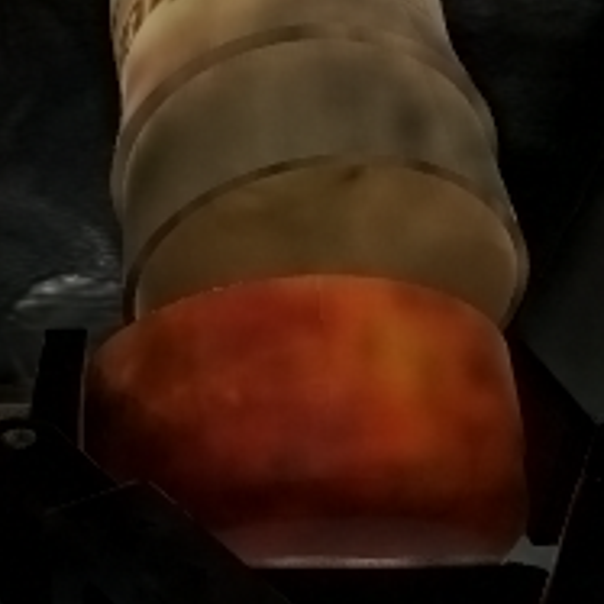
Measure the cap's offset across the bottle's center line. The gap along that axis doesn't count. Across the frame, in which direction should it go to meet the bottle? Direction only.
right
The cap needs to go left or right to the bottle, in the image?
Right
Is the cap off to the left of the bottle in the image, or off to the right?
It's off to the left.
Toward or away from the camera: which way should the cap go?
Toward the camera
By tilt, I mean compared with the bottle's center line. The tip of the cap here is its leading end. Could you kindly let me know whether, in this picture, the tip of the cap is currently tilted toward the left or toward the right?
The tip is tilted toward the right.
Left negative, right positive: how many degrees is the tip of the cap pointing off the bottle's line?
2.0°
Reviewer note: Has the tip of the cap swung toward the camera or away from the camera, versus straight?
The tip has swung 7.2° toward the camera.
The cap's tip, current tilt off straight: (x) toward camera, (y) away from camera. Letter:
x
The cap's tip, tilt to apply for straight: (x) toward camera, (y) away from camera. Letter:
y
